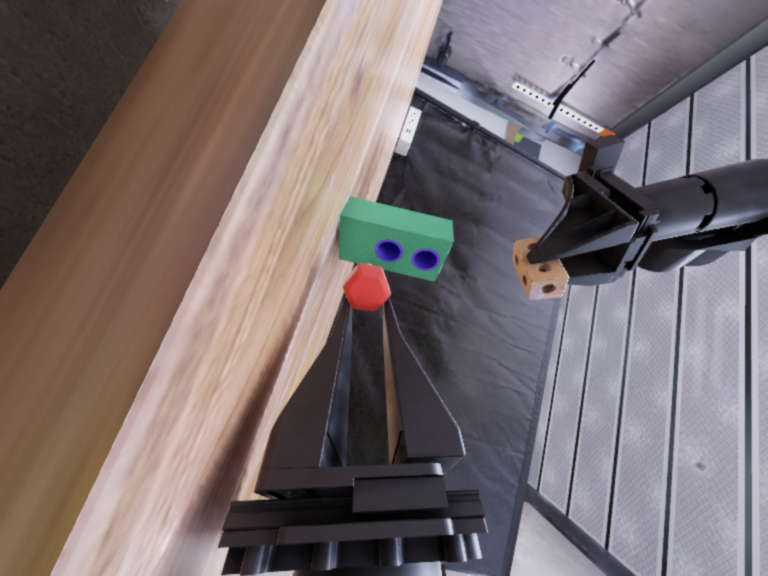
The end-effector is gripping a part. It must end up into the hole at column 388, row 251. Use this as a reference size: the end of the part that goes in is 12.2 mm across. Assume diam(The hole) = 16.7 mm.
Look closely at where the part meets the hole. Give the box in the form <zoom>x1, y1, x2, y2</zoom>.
<zoom>310, 230, 420, 340</zoom>
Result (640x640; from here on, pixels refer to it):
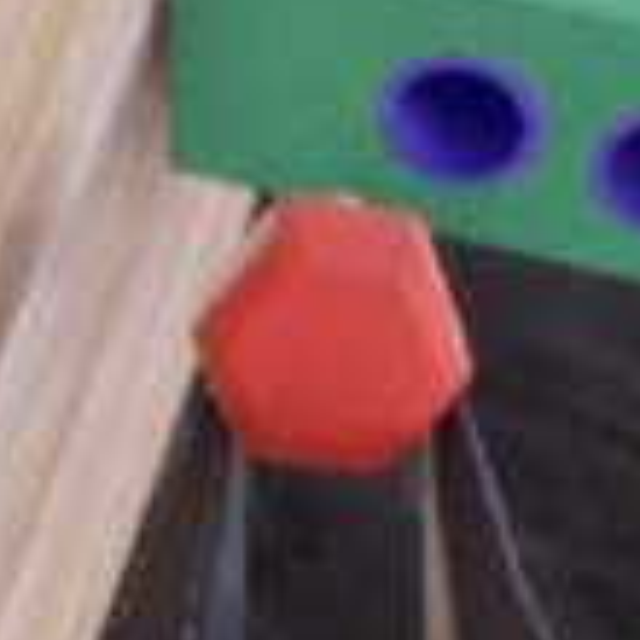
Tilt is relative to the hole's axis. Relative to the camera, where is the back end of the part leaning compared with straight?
Toward the camera
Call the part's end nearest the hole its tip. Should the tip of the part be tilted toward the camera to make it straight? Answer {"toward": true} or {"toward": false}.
{"toward": true}
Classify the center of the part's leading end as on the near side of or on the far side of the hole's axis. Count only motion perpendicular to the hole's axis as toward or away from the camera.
Far side
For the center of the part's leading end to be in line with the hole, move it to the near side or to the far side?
Near side
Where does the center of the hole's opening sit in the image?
(458, 124)
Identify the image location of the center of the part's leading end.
(328, 241)
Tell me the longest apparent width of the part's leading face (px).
106 px
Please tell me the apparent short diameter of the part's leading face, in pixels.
100 px
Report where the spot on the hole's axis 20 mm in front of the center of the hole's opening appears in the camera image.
(431, 233)
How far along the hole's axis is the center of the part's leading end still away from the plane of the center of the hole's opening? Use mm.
22.2 mm
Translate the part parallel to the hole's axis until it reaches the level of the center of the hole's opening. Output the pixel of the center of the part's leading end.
(366, 122)
